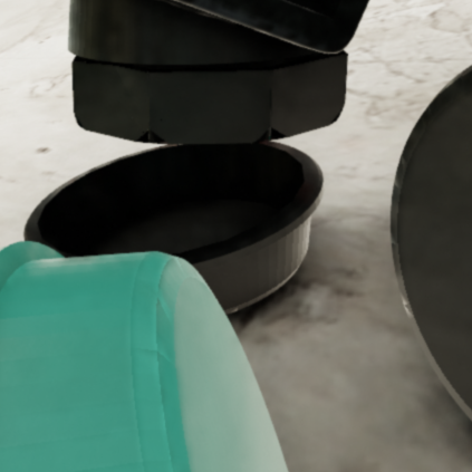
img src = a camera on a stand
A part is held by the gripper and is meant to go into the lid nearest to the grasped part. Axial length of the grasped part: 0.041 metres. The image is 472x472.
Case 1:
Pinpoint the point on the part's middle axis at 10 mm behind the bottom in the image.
(204, 25)

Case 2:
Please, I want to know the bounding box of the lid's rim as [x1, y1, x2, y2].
[38, 141, 304, 259]

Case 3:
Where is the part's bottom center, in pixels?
(204, 112)

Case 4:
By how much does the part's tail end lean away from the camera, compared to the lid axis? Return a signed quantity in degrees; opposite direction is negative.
5.6

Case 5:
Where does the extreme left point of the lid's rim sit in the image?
(38, 221)

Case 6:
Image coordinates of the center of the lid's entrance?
(166, 195)

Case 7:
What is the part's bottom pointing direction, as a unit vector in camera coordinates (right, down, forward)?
[0.07, 0.94, 0.32]

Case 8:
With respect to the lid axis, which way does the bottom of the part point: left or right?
Left

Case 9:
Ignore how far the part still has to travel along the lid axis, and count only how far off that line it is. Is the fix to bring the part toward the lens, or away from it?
Away from the lens, 1.2 mm.

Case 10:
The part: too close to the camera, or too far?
Too close

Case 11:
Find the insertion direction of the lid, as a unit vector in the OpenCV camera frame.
[0.27, 0.89, 0.38]

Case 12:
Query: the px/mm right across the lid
8.3

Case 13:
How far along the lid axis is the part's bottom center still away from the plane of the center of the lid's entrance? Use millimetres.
9.7 mm

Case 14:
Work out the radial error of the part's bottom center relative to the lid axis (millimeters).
6.4
